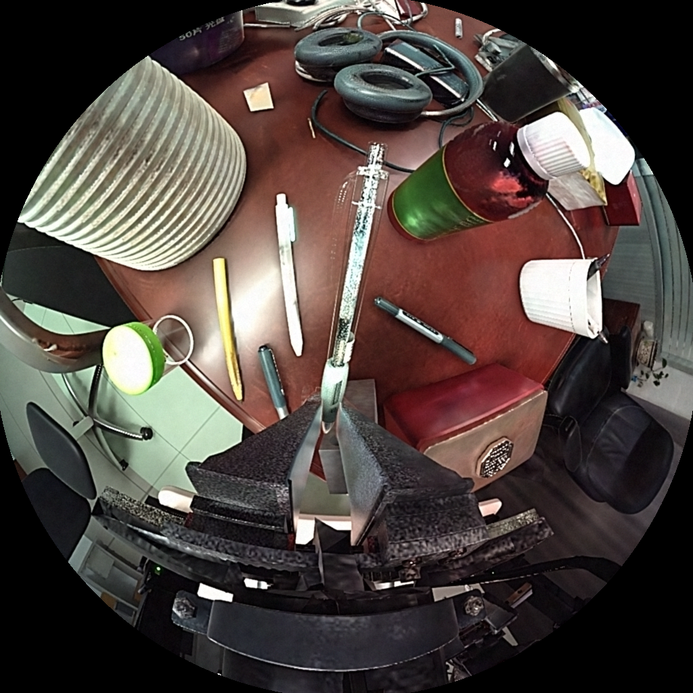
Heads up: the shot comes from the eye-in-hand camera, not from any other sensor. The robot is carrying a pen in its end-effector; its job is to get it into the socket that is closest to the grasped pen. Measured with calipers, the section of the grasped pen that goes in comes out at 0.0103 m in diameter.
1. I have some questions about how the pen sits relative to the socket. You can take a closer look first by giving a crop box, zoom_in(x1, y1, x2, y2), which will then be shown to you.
zoom_in(280, 380, 380, 480)
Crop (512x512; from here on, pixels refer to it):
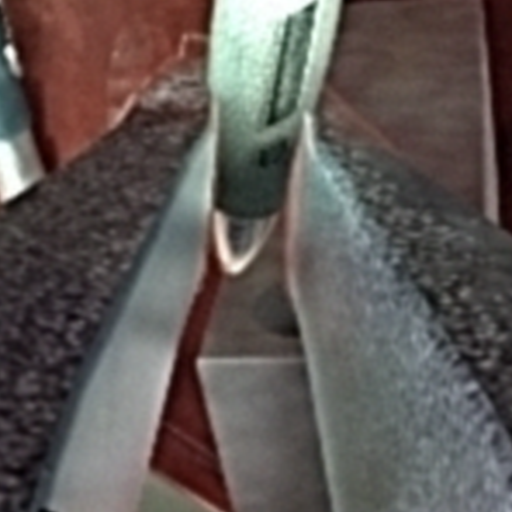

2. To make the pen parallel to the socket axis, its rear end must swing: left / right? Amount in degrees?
left, 12°

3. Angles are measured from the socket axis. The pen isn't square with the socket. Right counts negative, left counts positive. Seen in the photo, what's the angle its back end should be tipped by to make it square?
12°

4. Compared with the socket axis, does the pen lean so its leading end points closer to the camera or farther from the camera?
farther

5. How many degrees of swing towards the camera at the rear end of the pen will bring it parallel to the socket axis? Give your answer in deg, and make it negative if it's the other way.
-25
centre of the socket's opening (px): (301,305)
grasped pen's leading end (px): (231,266)
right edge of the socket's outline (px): (350,296)
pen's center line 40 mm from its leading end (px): (271,40)
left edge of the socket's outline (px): (251,314)
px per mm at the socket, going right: 8.4
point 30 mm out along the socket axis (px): (263,86)
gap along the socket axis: 6.9 mm
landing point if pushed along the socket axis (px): (241,312)
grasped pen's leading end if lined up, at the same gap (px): (292,259)
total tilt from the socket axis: 27°
